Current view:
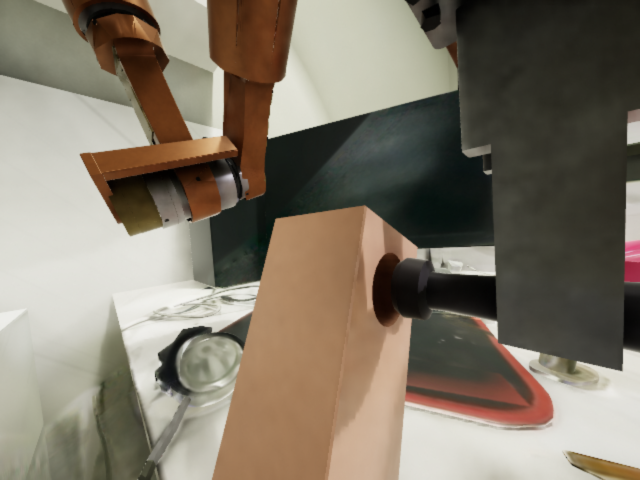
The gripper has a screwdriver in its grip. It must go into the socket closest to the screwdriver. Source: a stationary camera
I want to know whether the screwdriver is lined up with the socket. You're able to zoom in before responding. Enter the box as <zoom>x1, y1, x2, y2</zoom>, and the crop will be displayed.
<zoom>310, 160, 500, 350</zoom>
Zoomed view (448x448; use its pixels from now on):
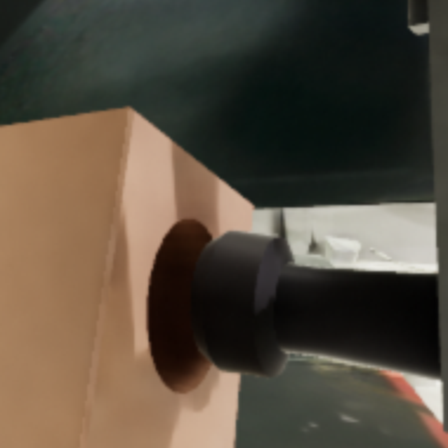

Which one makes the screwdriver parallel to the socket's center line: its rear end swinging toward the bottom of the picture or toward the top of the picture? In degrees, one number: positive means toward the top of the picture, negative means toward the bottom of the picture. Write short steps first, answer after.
Leading end at [214, 297]
20 mm back along its center line: [386, 319]
If it were straight, that would be at [386, 315]
The difference has a component of 3.8 px toward the bottom of the picture
At about 8.95 px/mm, that's 3.8 / 8.95 = 0.4 mm
Its rear end leans asin(0.4 / 20) = 1° that way, so its leading end points toward the top of the picture
Answer: +1

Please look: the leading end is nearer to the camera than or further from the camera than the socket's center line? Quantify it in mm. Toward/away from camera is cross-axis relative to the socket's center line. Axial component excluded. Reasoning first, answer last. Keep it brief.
Leading end at [214, 297], socket at [189, 304]
Gap along the axis ≈ 2.6 mm
Pushed straight in, it lands at [196, 296]
Its miss has a component of 6.6 px further from the camera
Scale that way ≈ 3.16 px/mm
Offset = 6.6 / 3.16 = 2.1 mm
Answer: 2.1 mm further

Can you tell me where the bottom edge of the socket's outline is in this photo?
[184, 394]

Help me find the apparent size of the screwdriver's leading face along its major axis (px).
131

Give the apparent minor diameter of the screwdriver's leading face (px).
51

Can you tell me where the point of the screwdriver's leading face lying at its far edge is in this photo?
[237, 300]

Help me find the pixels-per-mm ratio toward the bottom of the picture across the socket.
7.4

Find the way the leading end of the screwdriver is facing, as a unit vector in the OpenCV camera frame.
[-0.75, 0.01, 0.66]

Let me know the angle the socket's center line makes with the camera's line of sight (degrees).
65

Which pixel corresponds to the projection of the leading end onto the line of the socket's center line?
[207, 306]

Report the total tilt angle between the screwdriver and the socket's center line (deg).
2
